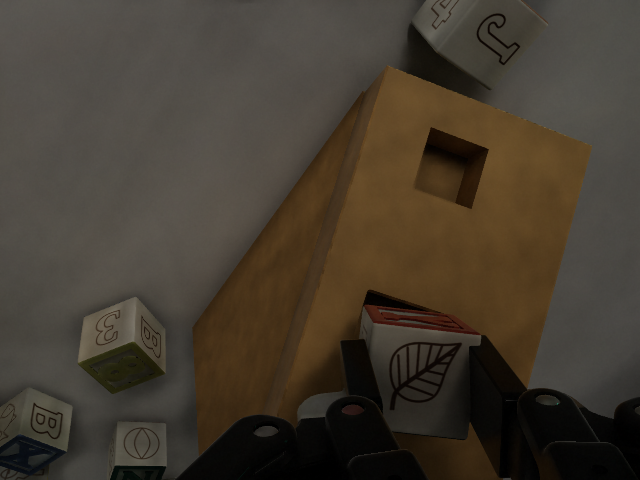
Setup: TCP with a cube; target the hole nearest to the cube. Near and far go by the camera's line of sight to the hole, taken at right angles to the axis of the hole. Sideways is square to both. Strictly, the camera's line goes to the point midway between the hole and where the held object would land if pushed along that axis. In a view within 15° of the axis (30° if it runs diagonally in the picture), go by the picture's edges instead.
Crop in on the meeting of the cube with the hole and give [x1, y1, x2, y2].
[290, 180, 550, 440]
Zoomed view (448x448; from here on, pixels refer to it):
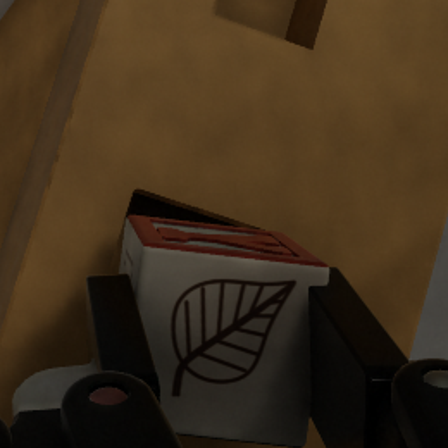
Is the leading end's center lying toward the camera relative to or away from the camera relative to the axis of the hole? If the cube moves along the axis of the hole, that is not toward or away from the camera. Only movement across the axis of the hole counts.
Toward
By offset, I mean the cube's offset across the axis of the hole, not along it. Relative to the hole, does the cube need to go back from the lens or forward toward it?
Back from the lens, 2.8 mm.
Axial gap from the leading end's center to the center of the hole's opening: 15.5 mm
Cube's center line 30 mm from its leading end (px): [225, 348]
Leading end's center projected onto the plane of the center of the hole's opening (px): [171, 291]
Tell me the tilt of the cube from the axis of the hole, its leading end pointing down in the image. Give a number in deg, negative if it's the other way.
-9.4
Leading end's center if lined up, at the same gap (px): [211, 300]
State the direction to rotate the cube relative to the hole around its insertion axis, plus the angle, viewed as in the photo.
clockwise, 11.6°
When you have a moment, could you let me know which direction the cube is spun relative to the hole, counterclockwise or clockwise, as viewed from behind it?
Counterclockwise
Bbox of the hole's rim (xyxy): [85, 186, 282, 392]
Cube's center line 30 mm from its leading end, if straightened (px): [255, 326]
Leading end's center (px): [195, 301]
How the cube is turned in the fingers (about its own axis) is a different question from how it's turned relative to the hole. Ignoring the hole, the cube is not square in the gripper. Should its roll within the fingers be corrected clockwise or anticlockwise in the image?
Anticlockwise
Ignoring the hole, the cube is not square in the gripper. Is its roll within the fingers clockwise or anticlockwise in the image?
Clockwise
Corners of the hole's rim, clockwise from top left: [133, 186], [282, 235], [237, 392], [85, 346]
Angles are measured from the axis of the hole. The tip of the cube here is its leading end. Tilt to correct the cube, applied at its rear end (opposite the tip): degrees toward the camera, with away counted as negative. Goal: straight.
-6.3°
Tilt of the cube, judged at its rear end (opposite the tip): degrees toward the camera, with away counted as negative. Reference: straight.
6.3°
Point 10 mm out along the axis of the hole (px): [201, 296]
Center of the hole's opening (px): [186, 290]
